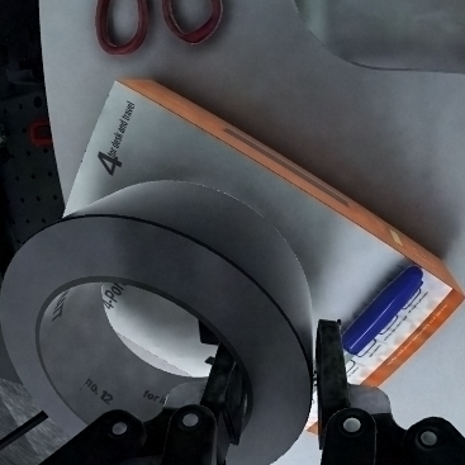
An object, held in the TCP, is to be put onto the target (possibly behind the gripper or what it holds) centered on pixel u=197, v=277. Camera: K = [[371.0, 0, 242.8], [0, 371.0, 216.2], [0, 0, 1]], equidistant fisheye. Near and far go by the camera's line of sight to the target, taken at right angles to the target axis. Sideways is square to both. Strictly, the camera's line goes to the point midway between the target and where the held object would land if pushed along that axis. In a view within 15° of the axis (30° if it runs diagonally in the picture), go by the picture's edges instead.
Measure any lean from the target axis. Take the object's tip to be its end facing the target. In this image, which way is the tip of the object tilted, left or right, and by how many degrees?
Right, 2 degrees
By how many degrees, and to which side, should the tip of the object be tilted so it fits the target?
2° to the left
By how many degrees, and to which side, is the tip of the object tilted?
2° to the right
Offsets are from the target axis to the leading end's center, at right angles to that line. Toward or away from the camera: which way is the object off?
Away from the camera
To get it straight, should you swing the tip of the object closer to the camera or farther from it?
closer
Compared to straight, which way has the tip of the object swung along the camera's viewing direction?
Away from the camera
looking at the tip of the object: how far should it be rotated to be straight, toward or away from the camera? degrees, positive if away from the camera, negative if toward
-3°
